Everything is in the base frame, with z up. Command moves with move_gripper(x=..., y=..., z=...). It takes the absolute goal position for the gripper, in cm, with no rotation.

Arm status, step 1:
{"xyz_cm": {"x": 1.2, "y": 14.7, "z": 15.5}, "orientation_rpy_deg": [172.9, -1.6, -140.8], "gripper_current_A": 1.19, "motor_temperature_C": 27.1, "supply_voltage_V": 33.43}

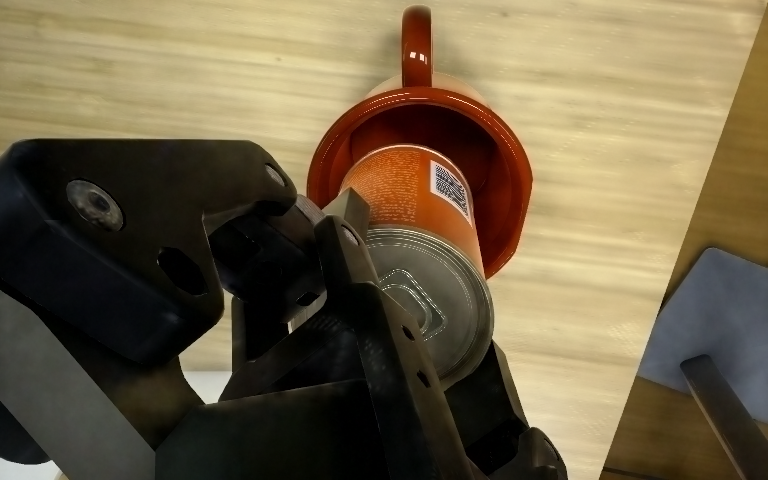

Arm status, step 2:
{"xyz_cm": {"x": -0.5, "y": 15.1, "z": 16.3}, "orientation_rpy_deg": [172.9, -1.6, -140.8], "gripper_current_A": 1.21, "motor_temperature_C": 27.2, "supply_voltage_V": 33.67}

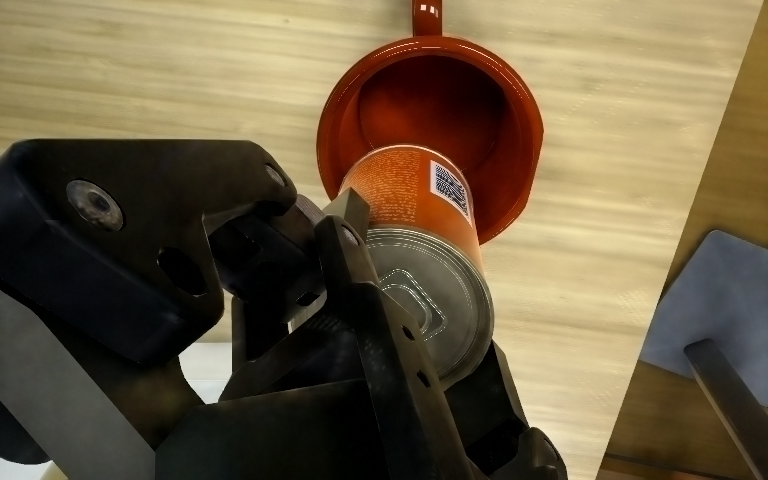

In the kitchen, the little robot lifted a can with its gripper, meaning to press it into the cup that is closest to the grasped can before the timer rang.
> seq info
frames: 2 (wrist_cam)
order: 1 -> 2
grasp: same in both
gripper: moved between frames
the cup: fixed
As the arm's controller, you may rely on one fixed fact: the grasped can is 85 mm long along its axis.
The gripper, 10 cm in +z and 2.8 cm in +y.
move_gripper(x=-0.5, y=17.9, z=26.3)
